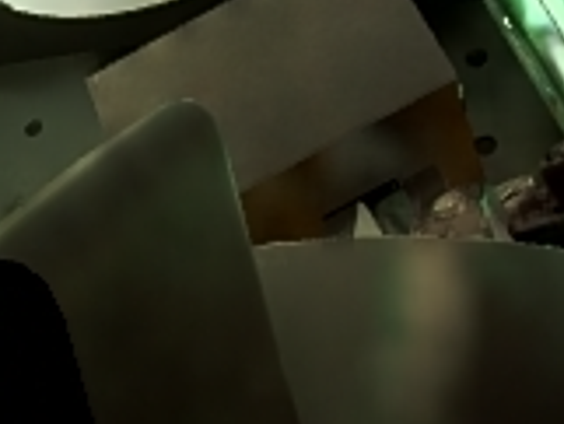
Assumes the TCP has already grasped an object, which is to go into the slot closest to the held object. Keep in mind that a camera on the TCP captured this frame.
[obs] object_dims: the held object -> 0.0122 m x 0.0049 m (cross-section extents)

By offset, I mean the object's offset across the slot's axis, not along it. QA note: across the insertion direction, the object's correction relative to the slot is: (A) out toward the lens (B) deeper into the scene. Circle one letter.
B
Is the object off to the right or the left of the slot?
It's off to the right.
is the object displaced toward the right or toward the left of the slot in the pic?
toward the right
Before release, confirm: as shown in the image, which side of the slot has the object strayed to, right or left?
Right
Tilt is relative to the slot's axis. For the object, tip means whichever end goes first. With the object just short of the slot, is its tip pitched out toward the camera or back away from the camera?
Out toward the camera
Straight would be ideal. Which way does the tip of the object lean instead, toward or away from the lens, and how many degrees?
Toward the lens, 11°
